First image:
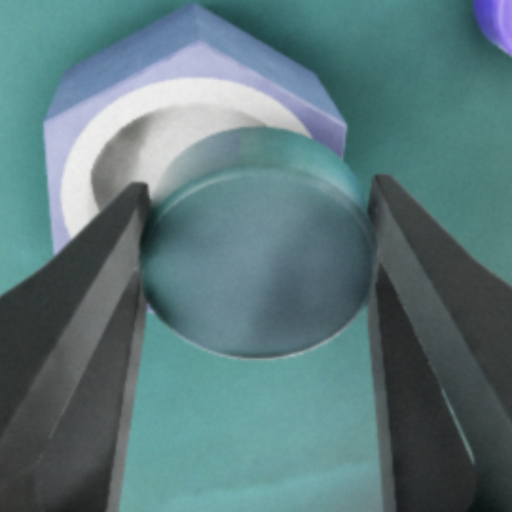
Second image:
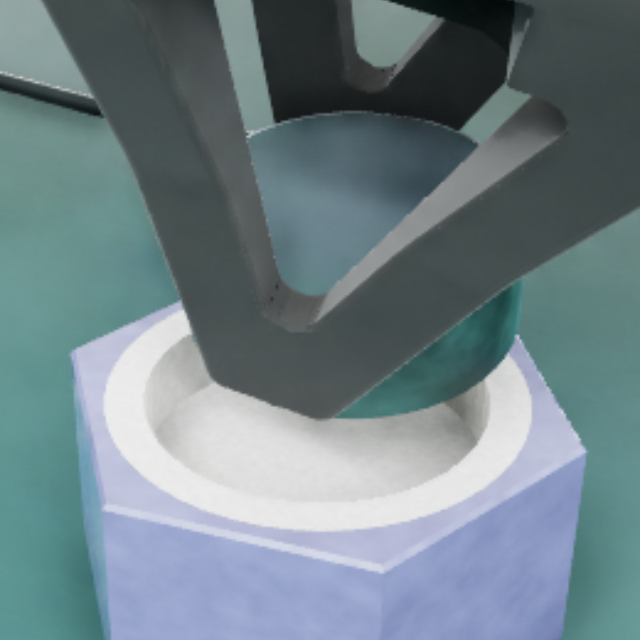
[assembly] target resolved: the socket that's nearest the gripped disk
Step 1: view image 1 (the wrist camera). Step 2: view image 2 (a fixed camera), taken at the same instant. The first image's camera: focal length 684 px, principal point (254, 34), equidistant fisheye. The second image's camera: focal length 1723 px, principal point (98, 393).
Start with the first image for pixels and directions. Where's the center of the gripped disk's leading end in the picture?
(257, 224)

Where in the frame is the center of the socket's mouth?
(195, 203)

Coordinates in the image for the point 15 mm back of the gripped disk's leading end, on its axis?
(257, 274)

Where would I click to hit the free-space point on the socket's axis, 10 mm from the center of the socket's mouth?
(198, 233)

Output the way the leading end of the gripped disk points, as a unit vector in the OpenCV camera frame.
[0.00, -0.28, 0.96]

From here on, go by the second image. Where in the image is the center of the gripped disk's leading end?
(352, 309)

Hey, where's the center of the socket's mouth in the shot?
(314, 395)

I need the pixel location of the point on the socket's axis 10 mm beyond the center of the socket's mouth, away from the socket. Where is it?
(316, 322)

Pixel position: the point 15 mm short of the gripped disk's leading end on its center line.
(353, 205)

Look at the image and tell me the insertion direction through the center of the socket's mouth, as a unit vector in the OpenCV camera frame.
[0.05, 0.82, 0.57]

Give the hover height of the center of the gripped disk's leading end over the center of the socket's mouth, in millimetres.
6 mm

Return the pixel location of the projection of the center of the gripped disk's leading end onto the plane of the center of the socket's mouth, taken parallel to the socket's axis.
(350, 348)

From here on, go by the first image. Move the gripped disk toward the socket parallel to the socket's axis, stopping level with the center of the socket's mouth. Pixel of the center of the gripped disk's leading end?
(253, 208)

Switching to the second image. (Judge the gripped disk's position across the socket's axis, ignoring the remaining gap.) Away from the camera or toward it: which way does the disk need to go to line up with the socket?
toward

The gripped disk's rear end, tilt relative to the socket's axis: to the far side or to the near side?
Near side

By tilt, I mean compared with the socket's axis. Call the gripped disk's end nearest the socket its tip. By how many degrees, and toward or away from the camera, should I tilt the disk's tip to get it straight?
7 degrees, toward the camera.

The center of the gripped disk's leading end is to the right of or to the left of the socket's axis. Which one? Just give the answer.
Right

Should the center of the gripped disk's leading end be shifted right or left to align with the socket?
Left
